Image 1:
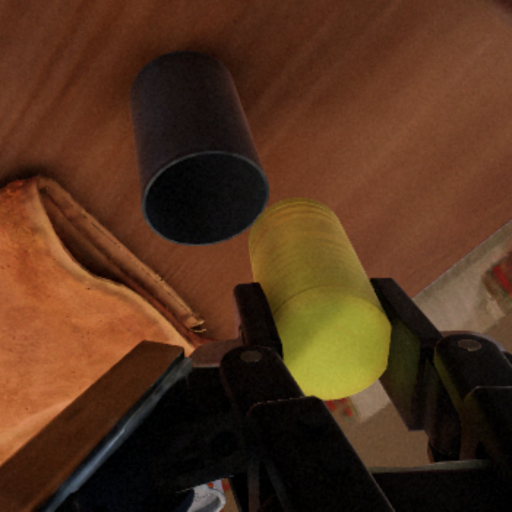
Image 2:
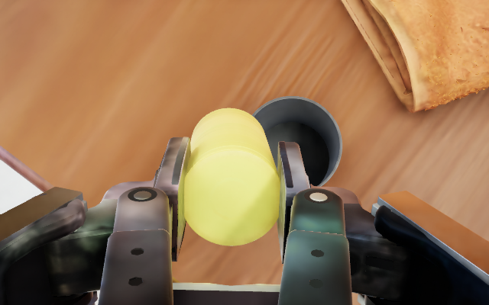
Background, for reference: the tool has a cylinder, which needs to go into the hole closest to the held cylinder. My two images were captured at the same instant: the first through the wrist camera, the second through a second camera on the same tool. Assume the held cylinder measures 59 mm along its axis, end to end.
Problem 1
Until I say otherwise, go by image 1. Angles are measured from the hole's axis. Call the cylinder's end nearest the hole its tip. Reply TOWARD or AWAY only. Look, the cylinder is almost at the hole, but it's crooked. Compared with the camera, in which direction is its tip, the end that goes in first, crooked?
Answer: AWAY

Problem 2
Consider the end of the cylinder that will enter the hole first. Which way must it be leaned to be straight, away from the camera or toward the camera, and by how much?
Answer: Toward the camera, 23.4°

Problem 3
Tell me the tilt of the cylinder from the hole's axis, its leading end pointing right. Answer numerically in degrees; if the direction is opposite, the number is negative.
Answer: +2.3
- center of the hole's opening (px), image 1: (206, 201)
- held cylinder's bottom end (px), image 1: (295, 241)
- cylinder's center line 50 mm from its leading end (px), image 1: (323, 327)
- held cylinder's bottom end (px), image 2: (228, 145)
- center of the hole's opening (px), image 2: (291, 145)
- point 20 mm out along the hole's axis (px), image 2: (291, 139)
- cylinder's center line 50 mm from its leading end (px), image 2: (231, 188)
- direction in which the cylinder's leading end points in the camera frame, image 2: [-0.04, -0.28, 0.96]
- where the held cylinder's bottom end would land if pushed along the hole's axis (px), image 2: (235, 152)
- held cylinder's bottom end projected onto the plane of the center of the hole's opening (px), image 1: (276, 186)
